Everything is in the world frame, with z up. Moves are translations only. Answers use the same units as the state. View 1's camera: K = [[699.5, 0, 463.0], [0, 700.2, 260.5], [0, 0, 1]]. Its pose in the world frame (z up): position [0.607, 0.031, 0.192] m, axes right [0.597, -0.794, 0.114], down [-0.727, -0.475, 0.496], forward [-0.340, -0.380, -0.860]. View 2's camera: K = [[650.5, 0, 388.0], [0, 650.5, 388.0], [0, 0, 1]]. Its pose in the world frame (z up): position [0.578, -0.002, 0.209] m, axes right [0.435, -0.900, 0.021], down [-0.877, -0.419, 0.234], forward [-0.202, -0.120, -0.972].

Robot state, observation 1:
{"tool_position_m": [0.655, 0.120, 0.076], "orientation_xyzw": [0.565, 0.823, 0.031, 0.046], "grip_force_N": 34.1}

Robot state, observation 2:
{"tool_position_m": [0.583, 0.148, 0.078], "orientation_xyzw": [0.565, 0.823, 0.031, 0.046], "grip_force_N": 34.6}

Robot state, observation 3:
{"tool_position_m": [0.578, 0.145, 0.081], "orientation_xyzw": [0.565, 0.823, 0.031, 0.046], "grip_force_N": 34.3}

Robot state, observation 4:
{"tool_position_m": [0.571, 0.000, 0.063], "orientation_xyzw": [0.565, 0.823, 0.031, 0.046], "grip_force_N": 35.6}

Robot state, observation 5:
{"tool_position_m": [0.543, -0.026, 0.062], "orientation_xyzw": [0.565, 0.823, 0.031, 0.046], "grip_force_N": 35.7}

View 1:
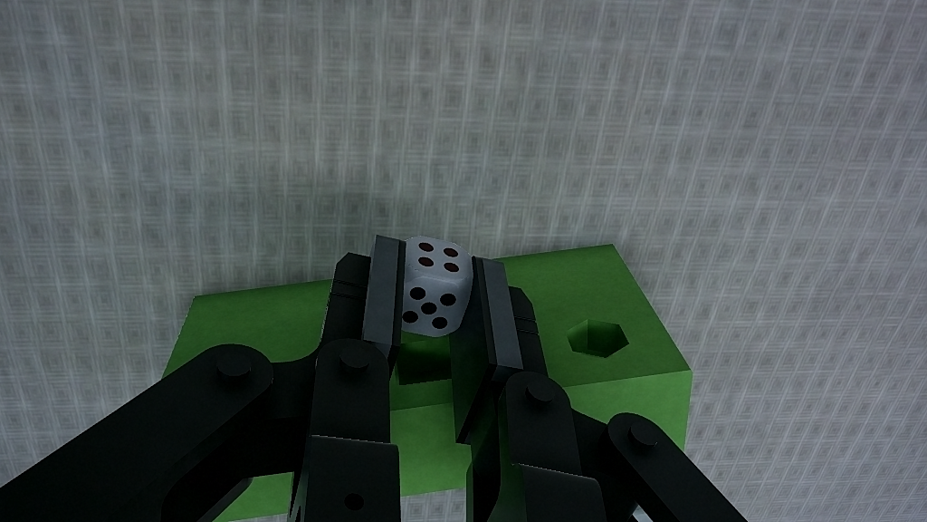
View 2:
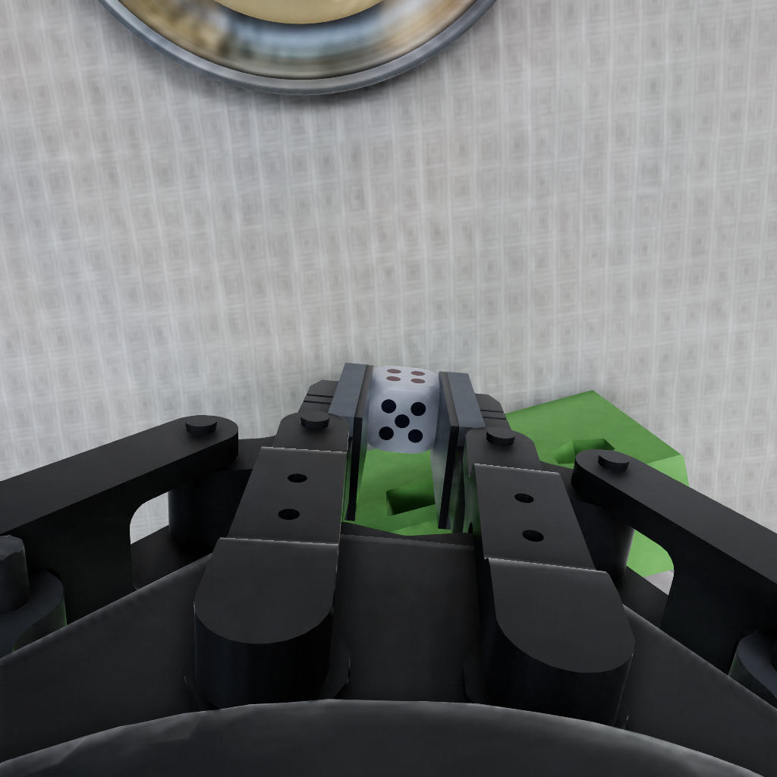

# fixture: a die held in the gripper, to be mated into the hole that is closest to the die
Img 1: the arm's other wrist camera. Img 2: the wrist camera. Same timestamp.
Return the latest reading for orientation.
[0.565, 0.823, 0.031, 0.046]
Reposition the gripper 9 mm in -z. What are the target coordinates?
[0.543, -0.026, 0.053]
